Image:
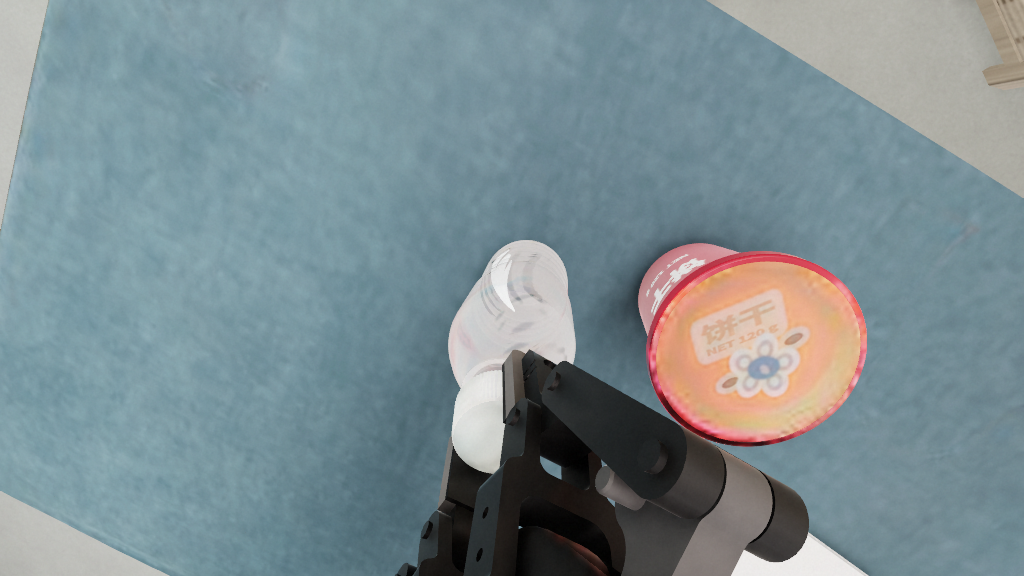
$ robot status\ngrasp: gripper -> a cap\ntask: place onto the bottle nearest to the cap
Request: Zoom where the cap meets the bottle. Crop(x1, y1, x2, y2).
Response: crop(450, 320, 600, 470)
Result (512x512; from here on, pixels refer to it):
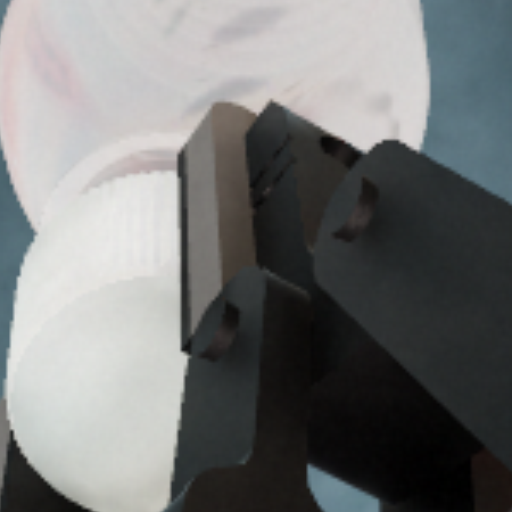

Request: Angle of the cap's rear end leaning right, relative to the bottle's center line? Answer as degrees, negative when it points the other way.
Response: 7

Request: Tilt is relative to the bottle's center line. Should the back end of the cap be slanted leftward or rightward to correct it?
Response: It should be slanted leftward.

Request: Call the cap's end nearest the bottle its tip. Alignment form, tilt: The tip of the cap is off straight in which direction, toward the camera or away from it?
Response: The tip is off straight by 5° toward the camera.

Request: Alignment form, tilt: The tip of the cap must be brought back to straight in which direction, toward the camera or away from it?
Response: The tip must be brought back 5° away from the camera.
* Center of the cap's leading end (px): (166, 297)
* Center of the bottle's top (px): (171, 263)
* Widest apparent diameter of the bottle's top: 279 px
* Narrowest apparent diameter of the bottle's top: 247 px
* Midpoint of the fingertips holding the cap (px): (185, 320)
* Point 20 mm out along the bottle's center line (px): (150, 359)
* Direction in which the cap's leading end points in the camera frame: [-0.03, -0.37, 0.93]
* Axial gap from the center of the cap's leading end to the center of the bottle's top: 8 mm
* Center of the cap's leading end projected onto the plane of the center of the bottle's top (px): (174, 260)
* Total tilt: 9°
